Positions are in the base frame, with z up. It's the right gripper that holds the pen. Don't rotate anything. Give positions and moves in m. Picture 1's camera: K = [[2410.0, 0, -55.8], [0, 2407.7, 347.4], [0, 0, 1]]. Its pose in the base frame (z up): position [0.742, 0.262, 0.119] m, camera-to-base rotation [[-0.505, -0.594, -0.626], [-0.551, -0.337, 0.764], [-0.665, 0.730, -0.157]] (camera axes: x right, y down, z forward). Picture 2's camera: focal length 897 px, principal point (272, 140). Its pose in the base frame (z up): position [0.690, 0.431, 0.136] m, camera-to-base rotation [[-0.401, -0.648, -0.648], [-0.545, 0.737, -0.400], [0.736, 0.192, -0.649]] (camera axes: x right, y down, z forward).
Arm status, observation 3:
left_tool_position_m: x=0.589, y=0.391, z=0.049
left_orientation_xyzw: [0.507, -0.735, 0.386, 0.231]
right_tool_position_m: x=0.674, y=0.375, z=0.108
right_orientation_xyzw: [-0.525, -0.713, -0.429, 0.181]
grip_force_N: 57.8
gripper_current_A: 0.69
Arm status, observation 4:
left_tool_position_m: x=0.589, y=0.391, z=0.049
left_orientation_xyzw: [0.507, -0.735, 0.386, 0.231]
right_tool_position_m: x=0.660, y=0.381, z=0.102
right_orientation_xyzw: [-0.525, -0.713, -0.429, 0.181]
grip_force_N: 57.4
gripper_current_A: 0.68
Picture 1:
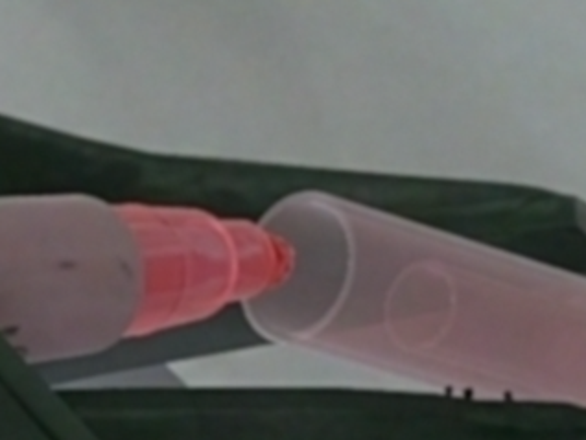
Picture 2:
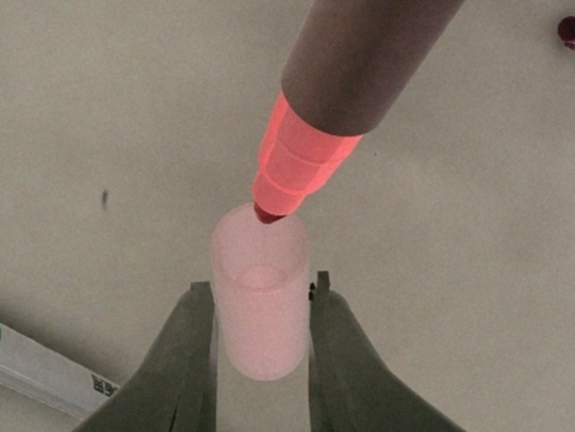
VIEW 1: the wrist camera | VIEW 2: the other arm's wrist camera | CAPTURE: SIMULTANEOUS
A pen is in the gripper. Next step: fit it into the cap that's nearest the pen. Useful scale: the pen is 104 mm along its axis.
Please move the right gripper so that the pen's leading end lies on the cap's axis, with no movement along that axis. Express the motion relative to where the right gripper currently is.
x=0.000, y=0.002, z=0.001
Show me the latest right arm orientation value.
[-0.525, -0.713, -0.429, 0.181]
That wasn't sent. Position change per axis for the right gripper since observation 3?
x=-0.014, y=0.006, z=-0.006
